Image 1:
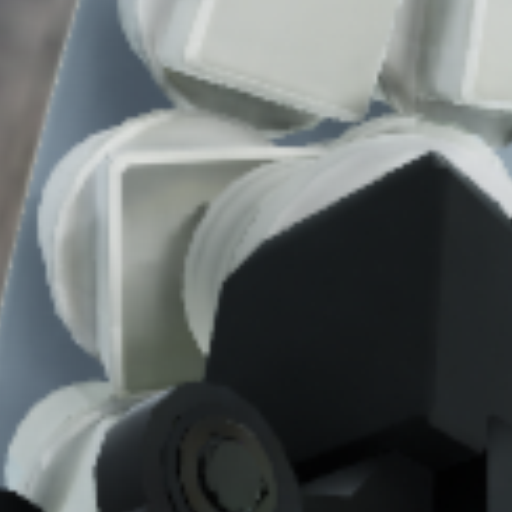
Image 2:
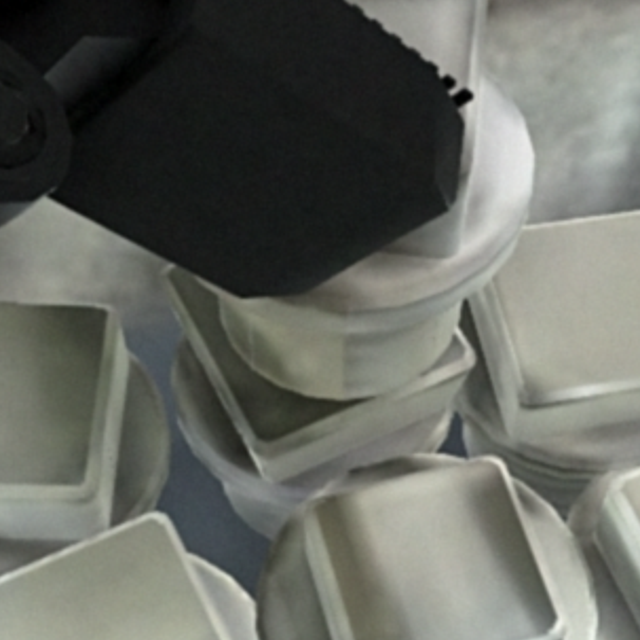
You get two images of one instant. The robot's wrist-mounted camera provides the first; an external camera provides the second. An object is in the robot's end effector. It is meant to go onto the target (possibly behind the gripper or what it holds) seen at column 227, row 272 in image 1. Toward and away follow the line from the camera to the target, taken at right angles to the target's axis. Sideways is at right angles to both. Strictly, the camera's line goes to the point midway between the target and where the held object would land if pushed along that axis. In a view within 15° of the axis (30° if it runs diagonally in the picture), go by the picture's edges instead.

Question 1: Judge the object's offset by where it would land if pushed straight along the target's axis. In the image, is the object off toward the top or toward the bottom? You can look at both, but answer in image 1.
Top

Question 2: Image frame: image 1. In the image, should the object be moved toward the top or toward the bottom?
Bottom

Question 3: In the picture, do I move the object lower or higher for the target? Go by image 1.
Move it lower in the picture.

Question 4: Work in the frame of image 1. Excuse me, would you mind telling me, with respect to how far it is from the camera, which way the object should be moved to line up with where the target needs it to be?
Nearer the camera

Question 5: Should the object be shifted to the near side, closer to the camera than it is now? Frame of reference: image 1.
Yes

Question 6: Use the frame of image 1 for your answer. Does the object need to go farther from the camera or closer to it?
Closer to the camera, by 2 mm.
